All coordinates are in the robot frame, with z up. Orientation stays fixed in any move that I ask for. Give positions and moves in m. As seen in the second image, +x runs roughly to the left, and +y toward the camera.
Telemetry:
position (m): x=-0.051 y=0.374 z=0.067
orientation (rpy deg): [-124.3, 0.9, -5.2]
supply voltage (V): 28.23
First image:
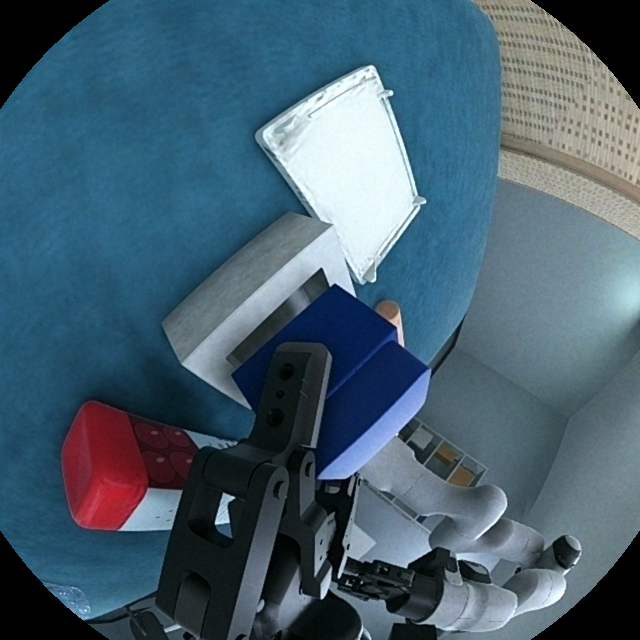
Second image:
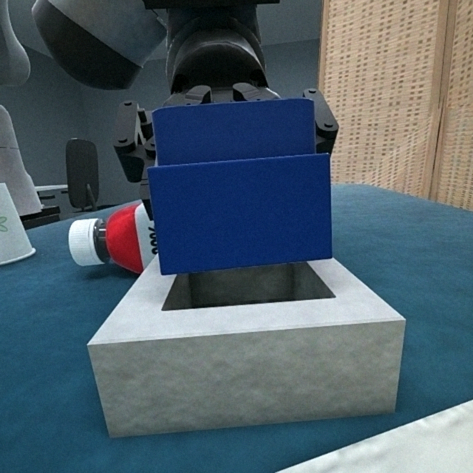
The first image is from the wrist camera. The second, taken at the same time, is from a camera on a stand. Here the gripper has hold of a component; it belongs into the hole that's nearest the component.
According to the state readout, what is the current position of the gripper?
x=-0.051 y=0.374 z=0.067

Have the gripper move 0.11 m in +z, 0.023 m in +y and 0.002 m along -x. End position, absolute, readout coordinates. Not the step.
x=-0.053 y=0.397 z=0.177

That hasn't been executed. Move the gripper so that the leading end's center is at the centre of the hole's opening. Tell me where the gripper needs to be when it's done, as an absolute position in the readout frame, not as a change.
x=-0.051 y=0.377 z=0.057
